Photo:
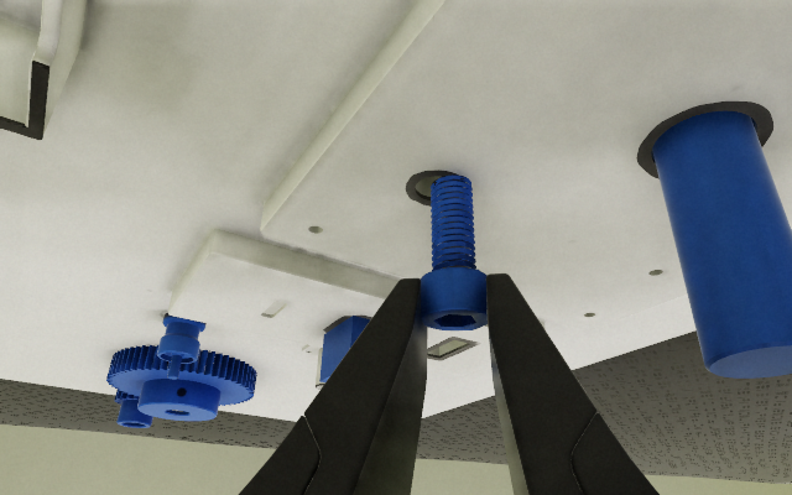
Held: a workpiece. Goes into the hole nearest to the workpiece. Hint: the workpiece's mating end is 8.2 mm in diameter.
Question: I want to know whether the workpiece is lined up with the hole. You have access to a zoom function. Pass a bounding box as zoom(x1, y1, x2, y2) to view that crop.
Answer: zoom(310, 100, 550, 340)
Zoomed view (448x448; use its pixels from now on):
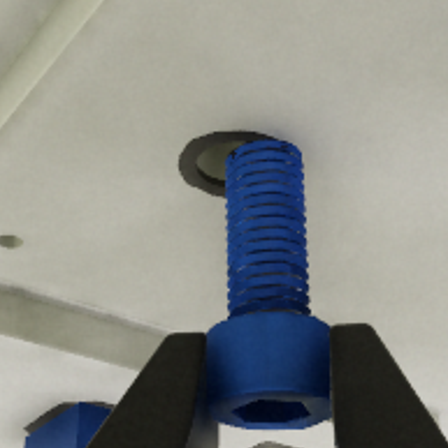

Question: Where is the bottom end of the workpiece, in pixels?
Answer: (263, 159)

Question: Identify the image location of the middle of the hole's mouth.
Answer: (236, 165)

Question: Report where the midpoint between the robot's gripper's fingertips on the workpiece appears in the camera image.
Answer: (280, 347)

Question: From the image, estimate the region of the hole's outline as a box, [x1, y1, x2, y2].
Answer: [195, 141, 276, 188]

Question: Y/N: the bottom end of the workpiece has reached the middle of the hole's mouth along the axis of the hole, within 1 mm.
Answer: Yes

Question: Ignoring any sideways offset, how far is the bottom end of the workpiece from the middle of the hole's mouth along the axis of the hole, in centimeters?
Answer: 0.07 cm

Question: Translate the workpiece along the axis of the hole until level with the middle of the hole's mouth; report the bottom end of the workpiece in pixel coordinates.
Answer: (263, 154)

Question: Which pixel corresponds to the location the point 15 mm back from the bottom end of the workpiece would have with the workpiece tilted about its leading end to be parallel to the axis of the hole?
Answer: (267, 281)

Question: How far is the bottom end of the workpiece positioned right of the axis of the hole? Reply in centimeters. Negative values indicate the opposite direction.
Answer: 0.30

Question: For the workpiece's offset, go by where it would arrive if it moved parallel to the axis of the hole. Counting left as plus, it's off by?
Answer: -3.0 mm

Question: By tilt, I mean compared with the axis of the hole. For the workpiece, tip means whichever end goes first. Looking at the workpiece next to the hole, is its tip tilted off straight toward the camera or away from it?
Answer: Its tip is tilted off toward the camera.

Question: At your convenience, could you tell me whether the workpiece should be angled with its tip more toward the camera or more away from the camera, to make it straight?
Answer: Away

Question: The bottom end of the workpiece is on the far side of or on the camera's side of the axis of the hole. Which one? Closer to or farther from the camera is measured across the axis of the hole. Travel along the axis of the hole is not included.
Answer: Camera's side

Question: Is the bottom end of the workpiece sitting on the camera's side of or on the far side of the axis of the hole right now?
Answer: Camera's side
